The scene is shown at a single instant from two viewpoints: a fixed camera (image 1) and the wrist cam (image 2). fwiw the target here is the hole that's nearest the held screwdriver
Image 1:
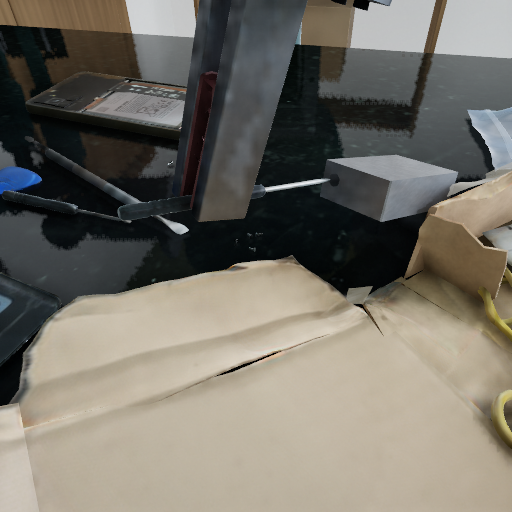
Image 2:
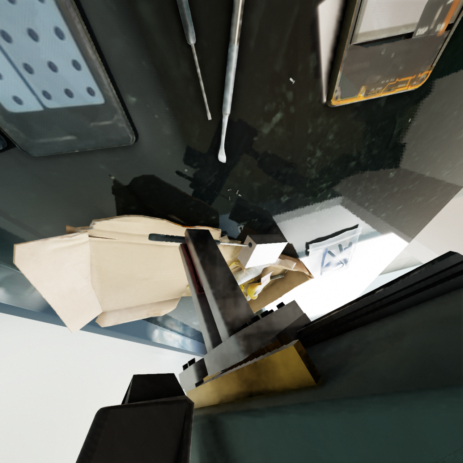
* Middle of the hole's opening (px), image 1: (334, 180)
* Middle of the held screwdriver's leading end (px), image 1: (329, 179)
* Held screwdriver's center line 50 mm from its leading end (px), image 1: (219, 197)
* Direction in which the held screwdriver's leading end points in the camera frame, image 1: [0.84, -0.22, 0.50]
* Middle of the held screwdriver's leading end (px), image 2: (248, 245)
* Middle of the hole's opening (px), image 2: (250, 244)
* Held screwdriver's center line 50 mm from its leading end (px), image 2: (199, 241)
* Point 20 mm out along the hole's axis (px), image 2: (233, 246)
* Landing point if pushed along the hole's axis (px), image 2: (250, 245)
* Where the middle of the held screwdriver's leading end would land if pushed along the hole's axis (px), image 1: (334, 178)
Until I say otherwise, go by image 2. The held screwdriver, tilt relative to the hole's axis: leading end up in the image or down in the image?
Down
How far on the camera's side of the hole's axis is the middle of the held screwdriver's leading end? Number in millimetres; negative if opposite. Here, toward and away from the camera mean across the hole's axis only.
0.3
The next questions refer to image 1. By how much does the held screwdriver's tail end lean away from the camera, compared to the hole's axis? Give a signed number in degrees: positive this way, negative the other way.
7
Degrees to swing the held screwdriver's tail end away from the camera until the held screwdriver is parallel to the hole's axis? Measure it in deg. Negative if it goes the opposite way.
-7
